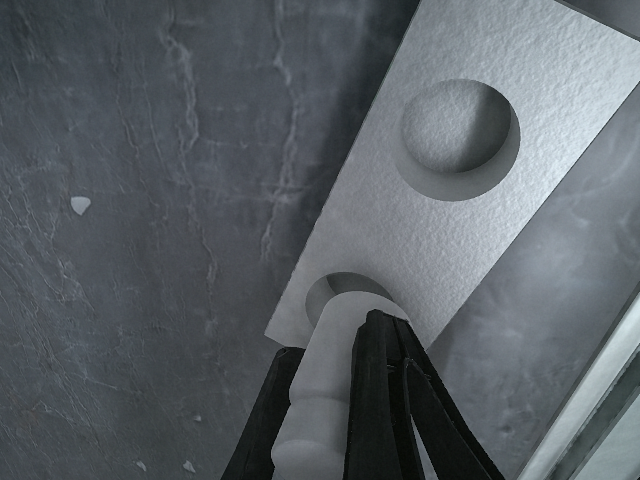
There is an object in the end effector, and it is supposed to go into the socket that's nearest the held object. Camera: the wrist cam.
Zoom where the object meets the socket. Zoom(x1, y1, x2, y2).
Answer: zoom(130, 120, 490, 480)
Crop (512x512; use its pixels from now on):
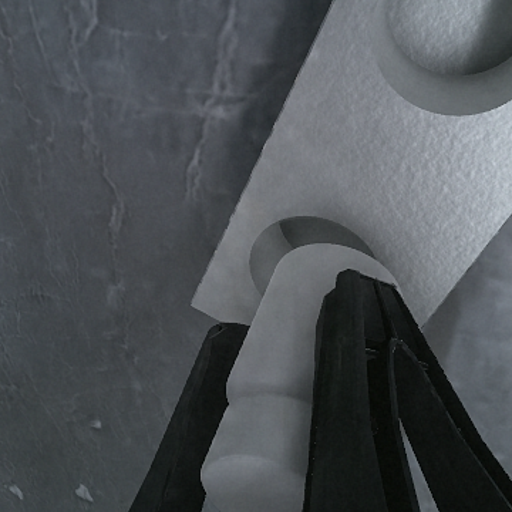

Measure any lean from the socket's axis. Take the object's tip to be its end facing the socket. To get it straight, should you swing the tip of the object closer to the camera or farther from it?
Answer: farther

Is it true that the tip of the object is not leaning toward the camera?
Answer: No

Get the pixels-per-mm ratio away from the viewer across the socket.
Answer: 3.3

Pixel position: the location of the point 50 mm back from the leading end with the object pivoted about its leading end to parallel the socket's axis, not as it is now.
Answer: (279, 477)

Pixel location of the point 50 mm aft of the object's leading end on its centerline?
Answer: (273, 500)

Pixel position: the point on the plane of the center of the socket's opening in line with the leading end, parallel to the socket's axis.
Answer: (342, 275)

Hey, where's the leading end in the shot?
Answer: (338, 287)

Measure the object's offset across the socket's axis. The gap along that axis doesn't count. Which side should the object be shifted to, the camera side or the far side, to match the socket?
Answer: The far side, 2.5 mm.

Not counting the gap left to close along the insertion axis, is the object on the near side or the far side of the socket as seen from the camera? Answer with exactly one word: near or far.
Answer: near

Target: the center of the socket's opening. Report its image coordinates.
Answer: (313, 274)

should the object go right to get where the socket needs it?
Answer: no

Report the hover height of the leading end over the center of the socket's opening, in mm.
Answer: 4.6 mm

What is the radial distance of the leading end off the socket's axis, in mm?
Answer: 6.9 mm
